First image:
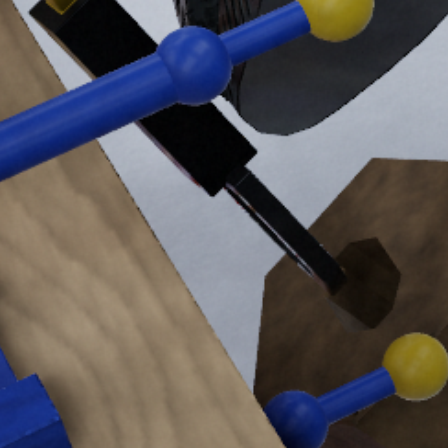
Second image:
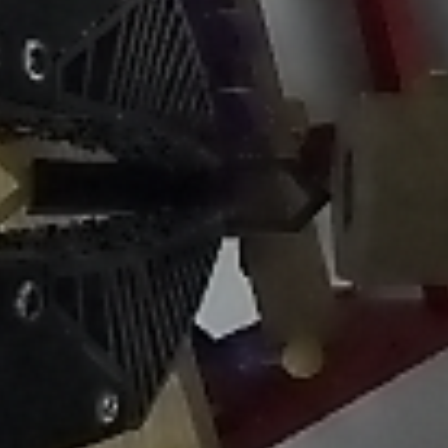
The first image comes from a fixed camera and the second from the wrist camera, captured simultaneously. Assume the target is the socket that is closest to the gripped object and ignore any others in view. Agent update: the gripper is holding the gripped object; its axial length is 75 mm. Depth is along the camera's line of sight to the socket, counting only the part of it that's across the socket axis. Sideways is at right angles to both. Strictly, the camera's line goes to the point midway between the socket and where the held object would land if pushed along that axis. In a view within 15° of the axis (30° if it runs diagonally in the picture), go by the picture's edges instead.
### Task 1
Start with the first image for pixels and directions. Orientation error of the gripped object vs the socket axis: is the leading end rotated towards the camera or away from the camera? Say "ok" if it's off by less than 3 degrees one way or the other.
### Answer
ok

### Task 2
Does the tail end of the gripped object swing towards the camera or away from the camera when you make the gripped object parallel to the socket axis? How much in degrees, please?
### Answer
1 degree away

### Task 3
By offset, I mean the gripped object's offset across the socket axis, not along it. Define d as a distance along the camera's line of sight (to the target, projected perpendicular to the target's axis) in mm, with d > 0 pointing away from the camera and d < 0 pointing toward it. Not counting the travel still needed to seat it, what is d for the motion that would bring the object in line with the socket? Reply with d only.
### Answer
1.3

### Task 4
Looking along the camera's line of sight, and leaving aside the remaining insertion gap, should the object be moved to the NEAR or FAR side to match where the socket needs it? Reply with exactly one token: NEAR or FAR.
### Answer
FAR

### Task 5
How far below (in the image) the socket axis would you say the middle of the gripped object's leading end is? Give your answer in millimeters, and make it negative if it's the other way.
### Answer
2.0

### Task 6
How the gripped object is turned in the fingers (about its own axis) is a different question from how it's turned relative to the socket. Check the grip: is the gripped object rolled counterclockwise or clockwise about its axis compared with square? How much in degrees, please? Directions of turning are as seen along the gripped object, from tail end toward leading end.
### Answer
11 degrees counterclockwise

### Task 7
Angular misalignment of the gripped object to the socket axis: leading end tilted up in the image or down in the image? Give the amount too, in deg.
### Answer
9 degrees down

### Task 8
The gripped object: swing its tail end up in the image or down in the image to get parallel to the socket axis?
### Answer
Down
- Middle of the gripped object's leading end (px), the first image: (340, 288)
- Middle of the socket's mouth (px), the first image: (361, 284)
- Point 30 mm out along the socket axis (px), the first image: (195, 166)
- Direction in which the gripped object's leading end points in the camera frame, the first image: [0.55, 0.62, 0.57]
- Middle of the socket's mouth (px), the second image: (347, 189)
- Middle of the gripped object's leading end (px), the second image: (330, 197)
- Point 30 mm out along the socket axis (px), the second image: (195, 186)
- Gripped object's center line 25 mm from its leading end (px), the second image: (207, 193)
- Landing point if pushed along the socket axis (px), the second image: (346, 197)
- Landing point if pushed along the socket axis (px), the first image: (357, 300)

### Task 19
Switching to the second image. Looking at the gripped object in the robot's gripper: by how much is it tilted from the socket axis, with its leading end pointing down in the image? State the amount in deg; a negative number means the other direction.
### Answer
1
